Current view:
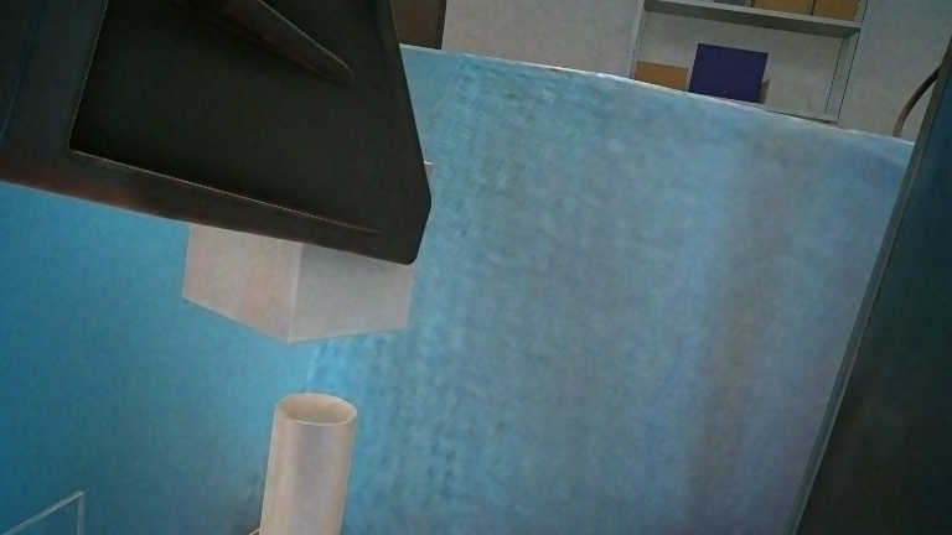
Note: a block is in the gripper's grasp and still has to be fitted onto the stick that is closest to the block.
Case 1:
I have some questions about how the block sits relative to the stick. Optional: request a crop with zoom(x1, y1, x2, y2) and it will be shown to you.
zoom(160, 160, 500, 500)
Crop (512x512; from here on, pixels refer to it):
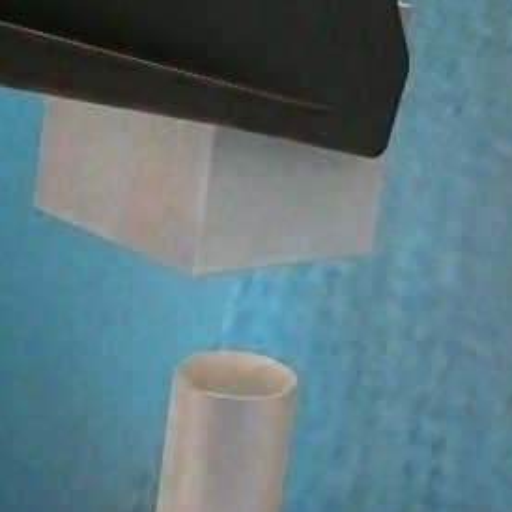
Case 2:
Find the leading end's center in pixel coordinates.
[205, 232]
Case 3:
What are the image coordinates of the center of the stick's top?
[237, 372]
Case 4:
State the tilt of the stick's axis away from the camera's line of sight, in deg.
68°
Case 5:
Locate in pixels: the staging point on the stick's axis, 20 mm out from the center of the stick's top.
[258, 216]
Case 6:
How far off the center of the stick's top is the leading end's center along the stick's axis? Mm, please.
18.1 mm
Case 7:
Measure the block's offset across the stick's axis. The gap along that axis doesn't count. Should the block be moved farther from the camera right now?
Yes
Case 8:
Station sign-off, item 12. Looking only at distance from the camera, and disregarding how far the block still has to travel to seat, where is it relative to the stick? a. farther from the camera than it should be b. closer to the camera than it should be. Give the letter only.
b
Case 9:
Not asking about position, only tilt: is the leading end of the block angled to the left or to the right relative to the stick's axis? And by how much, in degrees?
left, 1°
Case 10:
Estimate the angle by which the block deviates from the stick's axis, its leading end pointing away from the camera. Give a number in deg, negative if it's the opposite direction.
-1
